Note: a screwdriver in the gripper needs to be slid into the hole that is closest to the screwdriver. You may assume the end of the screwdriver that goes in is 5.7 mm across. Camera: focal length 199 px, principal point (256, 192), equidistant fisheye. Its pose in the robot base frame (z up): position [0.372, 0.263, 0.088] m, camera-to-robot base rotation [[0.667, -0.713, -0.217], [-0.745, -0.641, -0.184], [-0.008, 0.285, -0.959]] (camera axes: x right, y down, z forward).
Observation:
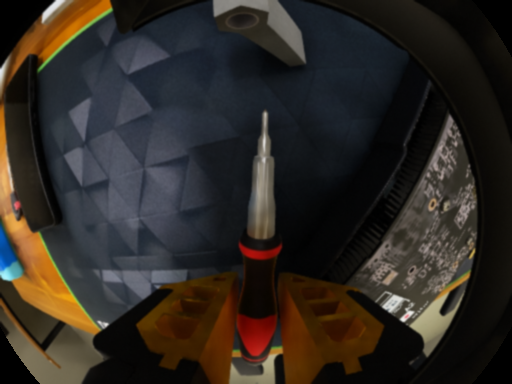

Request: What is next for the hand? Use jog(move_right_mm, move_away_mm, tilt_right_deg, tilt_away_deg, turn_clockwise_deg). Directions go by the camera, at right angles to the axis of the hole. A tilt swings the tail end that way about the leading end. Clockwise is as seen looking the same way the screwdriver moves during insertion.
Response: jog(-4.1, -11.3, 7, 1, 0)

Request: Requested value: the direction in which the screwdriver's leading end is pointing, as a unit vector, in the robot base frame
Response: [0.77, 0.64, -0.01]

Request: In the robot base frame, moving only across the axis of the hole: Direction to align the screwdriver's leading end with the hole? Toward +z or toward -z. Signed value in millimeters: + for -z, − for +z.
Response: -11.2

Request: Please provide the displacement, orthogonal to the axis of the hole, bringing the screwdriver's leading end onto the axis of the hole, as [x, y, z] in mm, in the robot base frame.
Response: [-3.2, 2.9, 11.2]
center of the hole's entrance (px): (242, 21)
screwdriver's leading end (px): (265, 109)
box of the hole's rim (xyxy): [227, 13, 256, 27]
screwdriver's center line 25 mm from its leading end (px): (262, 186)
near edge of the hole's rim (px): (240, 13)
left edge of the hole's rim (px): (227, 23)
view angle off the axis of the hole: 57 degrees
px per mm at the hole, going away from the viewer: 1.7
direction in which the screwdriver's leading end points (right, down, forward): [0.03, -0.96, -0.27]
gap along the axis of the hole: 25.9 mm
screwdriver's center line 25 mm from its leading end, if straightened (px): (271, 185)
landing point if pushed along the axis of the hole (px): (257, 36)
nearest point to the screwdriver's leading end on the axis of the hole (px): (250, 105)
